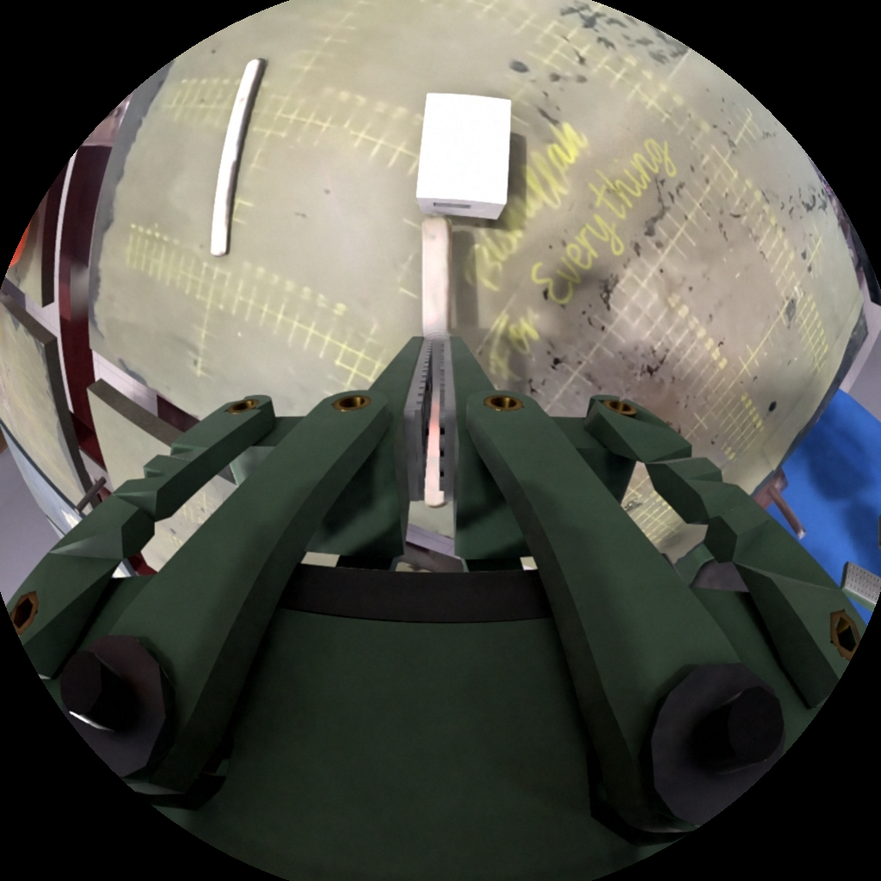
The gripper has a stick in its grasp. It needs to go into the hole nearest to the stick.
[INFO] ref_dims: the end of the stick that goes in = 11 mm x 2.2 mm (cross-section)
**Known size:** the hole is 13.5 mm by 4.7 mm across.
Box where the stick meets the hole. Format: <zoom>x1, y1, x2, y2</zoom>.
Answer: <zoom>360, 160, 520, 320</zoom>
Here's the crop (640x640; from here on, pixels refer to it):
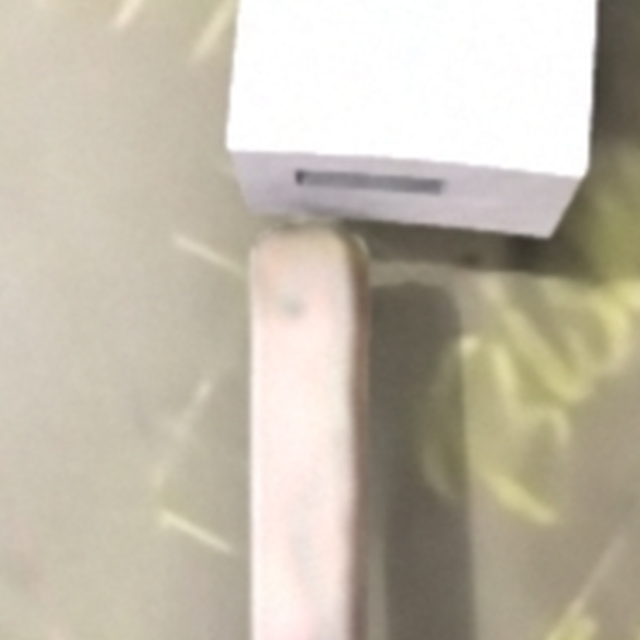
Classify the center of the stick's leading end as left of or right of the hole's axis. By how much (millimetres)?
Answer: 5.2 mm left
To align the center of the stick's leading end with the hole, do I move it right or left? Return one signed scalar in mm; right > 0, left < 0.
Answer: 5.2
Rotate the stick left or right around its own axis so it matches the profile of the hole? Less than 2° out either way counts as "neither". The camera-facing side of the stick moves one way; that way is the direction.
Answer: left
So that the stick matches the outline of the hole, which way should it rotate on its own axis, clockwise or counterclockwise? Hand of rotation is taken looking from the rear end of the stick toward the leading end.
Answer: counterclockwise
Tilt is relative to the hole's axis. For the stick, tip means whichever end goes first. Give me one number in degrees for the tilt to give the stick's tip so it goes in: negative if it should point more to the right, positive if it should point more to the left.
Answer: -4°
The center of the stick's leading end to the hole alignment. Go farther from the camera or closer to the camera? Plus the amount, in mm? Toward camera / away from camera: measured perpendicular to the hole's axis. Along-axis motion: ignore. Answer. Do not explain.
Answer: 7.9 mm closer
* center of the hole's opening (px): [371, 182]
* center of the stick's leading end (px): [310, 223]
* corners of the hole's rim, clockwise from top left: [293, 169], [450, 180], [446, 196], [295, 185]
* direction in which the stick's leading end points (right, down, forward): [0.00, -0.92, -0.40]
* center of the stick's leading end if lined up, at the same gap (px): [369, 203]
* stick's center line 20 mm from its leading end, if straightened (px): [295, 419]
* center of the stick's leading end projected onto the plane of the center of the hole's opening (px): [311, 202]
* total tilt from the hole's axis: 4°
